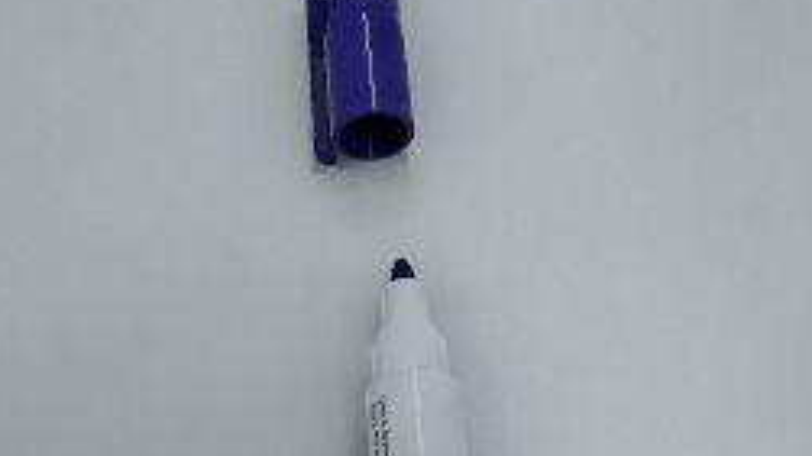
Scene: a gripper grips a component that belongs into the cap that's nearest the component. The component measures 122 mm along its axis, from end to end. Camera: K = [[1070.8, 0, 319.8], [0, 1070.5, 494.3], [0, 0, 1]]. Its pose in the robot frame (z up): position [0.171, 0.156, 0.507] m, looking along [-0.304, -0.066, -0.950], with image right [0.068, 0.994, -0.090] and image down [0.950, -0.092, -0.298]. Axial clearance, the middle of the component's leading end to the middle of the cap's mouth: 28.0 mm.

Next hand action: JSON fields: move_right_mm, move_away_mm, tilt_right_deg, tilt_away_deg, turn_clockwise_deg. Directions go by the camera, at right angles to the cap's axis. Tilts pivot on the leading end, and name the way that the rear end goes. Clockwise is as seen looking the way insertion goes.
{"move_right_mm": -2.7, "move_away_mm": 3.3, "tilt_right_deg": 1, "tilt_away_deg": 12, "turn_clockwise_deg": 0}

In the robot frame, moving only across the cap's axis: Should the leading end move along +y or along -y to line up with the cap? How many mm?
-y, 3 mm

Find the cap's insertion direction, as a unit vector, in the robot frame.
[-1.00, 0.00, 0.00]

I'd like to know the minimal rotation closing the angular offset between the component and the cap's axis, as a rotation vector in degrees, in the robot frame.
[0, 12, 1]

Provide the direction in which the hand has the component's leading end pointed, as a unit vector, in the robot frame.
[-0.98, 0.02, -0.20]
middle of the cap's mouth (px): [373, 136]
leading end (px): [401, 259]
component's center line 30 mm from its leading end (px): [413, 401]
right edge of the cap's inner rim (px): [409, 132]
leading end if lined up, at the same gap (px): [386, 270]
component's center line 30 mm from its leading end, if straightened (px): [417, 418]
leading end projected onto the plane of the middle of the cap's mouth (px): [387, 123]
